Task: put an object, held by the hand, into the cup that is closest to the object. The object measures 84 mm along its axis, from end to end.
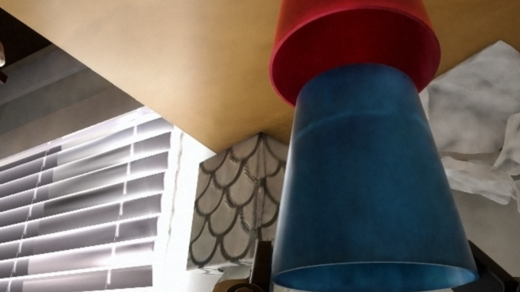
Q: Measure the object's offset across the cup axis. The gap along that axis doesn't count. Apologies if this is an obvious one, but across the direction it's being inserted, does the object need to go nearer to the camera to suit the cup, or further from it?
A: nearer
